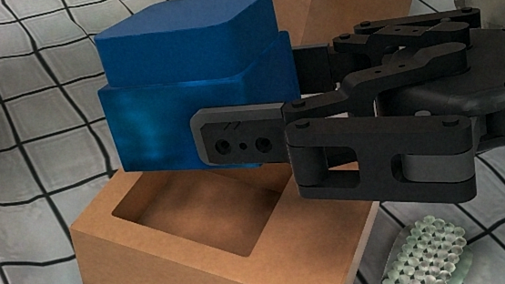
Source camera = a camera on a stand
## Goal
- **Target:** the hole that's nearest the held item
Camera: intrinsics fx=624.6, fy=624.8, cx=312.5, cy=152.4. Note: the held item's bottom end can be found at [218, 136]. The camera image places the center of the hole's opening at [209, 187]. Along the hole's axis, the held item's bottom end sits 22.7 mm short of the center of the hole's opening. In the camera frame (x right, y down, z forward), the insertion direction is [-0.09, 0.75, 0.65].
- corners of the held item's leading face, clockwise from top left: [122, 172], [186, 112], [303, 104], [261, 167]
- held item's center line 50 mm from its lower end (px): [190, 28]
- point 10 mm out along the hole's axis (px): [209, 171]
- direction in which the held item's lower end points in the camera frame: [0.17, 0.89, 0.43]
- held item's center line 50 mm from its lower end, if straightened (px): [217, 39]
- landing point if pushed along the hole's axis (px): [219, 173]
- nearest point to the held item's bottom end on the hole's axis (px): [208, 149]
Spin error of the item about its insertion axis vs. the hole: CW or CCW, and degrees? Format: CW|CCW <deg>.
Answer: CCW 4
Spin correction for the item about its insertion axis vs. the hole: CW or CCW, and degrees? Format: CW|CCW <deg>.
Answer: CW 4
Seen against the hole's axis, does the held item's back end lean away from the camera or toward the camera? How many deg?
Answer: away, 17°
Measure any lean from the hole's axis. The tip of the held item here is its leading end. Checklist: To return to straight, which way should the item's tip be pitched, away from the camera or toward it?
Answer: The tip should be pitched 17° away from the camera.
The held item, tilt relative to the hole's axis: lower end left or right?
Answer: right
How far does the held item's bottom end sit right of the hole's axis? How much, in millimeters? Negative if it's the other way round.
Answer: 4.6
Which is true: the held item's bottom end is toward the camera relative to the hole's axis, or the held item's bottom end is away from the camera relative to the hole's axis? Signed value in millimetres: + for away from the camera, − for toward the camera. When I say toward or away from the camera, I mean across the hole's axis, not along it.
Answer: 9.2
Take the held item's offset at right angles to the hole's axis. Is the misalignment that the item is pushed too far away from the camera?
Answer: Yes
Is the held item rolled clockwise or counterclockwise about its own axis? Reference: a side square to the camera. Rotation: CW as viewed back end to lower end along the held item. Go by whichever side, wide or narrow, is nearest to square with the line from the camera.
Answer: clockwise
